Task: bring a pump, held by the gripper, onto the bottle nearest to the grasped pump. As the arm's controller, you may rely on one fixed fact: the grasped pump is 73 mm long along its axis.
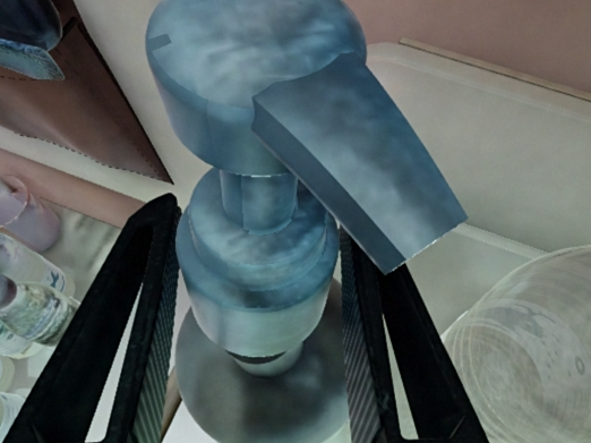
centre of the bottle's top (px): (258, 322)
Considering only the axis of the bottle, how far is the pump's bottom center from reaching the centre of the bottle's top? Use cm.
Can't tell exactly when looking along the axis: probably 3.20 to 4.80 cm. A side view would settle it.
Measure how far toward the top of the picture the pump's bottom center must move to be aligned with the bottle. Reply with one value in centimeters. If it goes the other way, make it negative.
0.15
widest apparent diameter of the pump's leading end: 134 px
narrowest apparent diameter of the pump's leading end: 121 px
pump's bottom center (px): (259, 293)
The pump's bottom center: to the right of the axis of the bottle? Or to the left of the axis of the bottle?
right
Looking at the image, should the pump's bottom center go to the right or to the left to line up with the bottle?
left
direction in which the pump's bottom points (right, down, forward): [-0.12, 0.50, 0.86]
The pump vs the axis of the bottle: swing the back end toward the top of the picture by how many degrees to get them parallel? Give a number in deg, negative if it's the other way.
-8.0
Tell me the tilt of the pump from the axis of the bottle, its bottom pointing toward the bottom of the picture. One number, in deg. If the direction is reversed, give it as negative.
8.0
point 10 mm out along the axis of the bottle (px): (253, 314)
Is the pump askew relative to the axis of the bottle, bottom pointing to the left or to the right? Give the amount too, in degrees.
6.3 degrees left
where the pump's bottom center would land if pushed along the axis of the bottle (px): (274, 327)
